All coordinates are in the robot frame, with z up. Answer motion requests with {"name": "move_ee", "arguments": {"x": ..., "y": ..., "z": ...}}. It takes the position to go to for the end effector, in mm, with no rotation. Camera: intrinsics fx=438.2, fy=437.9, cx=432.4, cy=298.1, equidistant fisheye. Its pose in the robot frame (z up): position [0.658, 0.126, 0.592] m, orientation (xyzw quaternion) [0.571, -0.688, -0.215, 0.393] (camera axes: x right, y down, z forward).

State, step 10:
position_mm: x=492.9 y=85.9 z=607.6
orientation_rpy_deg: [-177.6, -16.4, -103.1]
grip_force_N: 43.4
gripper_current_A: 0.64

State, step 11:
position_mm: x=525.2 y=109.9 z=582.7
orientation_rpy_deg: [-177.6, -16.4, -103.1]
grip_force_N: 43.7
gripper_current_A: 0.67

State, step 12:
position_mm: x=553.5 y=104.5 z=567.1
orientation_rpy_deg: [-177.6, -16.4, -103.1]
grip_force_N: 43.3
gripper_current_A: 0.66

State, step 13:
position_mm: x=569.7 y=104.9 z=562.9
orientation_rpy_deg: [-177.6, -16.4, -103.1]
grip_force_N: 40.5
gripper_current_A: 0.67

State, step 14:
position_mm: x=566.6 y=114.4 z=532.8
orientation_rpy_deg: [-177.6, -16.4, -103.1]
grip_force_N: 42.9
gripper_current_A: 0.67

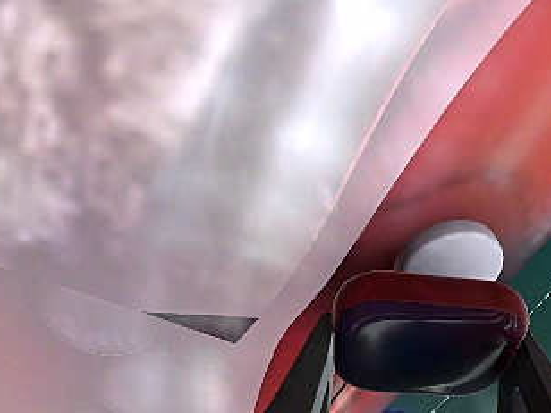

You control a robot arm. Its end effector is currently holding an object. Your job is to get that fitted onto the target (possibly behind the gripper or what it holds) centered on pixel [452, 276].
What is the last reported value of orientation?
[-177.6, -16.4, -103.1]
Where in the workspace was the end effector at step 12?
x=553.5 y=104.5 z=567.1
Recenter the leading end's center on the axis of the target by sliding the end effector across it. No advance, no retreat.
{"name": "move_ee", "arguments": {"x": 566.4, "y": 103.2, "z": 532.8}}
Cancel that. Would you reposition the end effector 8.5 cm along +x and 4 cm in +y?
{"name": "move_ee", "arguments": {"x": 651.6, "y": 154.4, "z": 532.8}}
